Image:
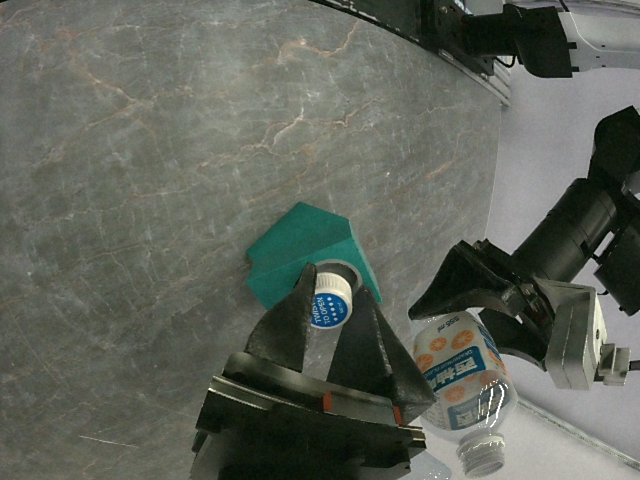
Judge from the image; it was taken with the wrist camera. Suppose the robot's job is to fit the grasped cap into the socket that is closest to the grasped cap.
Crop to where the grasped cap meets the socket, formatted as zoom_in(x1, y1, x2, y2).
zoom_in(250, 190, 390, 330)
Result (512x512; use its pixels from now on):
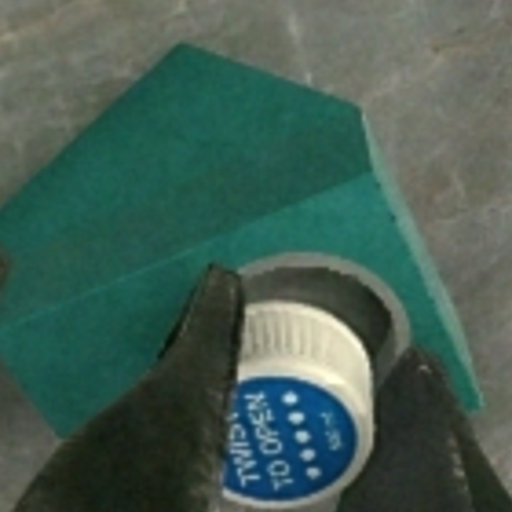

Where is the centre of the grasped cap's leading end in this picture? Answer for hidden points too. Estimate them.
(276, 380)

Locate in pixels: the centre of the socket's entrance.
(300, 348)

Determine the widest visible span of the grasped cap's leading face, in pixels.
188 px

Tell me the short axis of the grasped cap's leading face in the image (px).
150 px

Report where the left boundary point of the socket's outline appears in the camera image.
(204, 350)

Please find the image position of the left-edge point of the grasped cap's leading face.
(182, 380)

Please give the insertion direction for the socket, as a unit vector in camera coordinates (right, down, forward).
[0.02, -0.44, 0.90]

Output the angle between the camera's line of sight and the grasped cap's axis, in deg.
37 degrees

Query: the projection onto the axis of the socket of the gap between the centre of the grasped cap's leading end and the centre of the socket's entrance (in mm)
12.3 mm

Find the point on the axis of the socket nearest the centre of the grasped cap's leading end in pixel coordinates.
(302, 391)

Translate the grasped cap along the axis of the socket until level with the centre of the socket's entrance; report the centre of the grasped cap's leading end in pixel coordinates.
(276, 337)

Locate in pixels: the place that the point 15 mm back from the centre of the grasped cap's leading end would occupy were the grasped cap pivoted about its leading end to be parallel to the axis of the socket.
(276, 440)

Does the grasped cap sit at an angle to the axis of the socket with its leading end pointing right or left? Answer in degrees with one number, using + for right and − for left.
+1

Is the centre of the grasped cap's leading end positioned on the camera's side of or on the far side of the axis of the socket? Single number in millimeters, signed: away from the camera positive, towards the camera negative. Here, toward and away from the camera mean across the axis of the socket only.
-2.5

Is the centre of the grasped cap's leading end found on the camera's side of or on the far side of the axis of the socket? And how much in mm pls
Camera's side, 2.5 mm
